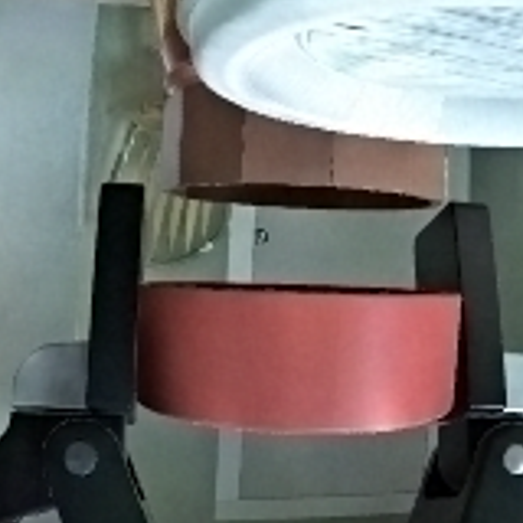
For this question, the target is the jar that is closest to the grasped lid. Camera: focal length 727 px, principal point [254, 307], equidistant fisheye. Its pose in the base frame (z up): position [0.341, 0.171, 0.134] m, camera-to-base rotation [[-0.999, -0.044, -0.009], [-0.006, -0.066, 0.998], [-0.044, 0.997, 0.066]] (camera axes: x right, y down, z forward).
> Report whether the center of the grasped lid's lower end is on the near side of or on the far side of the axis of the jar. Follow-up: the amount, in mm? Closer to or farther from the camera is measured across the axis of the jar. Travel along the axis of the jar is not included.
Can't tell exactly from this view: somewhere between 26.0 mm to the near side and 2.0 mm to the far side. I'd look again from closer, or from another side.

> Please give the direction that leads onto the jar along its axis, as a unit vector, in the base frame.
[0.00, 0.00, -1.00]

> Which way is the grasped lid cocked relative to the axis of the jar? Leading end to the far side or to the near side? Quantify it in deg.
far side, 0.9 degrees

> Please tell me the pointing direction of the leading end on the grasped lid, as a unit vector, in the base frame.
[0.01, 0.02, -1.00]
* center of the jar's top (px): [302, 198]
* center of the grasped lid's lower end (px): [295, 286]
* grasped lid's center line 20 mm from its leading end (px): [291, 403]
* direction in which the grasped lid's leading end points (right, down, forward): [0.03, -1.00, -0.05]

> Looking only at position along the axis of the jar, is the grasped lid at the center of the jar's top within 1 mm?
no
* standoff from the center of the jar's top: 15.5 mm
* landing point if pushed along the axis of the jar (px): [299, 196]
